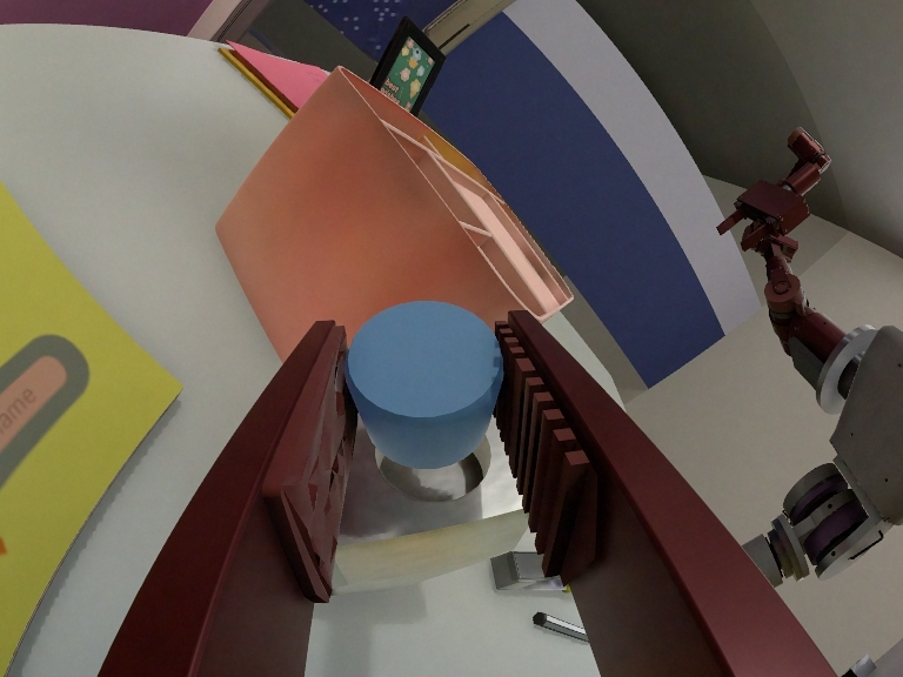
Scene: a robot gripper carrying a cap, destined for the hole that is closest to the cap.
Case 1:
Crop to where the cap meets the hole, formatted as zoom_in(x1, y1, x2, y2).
zoom_in(270, 300, 540, 570)
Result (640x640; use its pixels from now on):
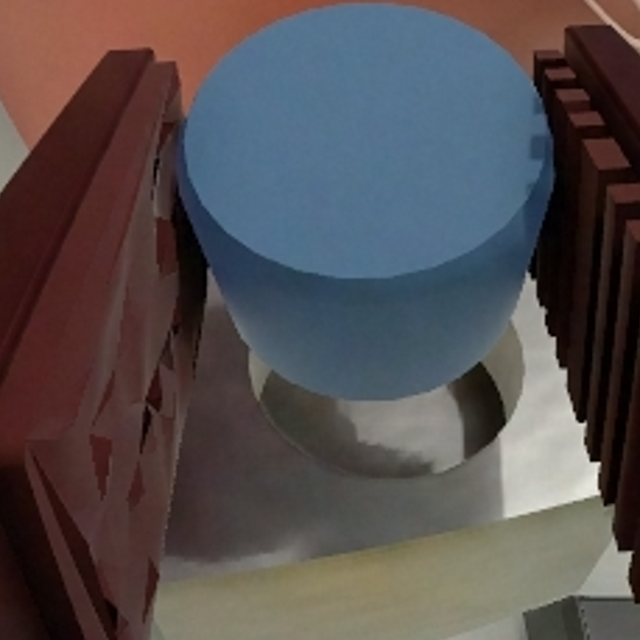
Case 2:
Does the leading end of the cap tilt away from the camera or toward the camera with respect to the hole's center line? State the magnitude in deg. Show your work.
If it were straight, the cap would be seen about 38° from end-on
It's seen about 32° from end-on
Its tail end leans 38 - 32 = 6° toward the camera, so its leading end points away from the camera
Answer: away, 6°
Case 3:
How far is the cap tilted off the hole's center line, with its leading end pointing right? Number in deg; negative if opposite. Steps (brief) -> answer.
Leading end at (372, 278)
20 mm back along its center line: (364, 132)
If it were straight, that would be at (383, 111)
The difference has a component of 16.6 px left
At about 13.72 px/mm, that's 16.6 / 13.72 = 1.2 mm
Its tail end leans asin(1.2 / 20) = 3° that way, so its leading end points right
Answer: +3
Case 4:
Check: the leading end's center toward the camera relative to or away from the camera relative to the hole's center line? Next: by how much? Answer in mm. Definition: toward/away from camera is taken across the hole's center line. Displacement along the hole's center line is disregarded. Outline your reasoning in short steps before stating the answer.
Leading end at (372, 278), hole at (387, 356)
Gap along the axis ≈ 14.7 mm
Pushed straight in, it lands at (366, 366)
Its miss has a component of 12.0 px toward the camera
Scale that way ≈ 8.18 px/mm
Offset = 12.0 / 8.18 = 1.5 mm
Answer: toward, 1.5 mm
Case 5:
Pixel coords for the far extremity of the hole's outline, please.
(395, 251)
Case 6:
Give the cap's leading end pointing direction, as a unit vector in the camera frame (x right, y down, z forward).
[-0.02, 0.68, 0.73]
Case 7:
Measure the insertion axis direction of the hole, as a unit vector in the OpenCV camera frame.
[-0.09, 0.76, 0.65]
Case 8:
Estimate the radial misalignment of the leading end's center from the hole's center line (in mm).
2.5 mm
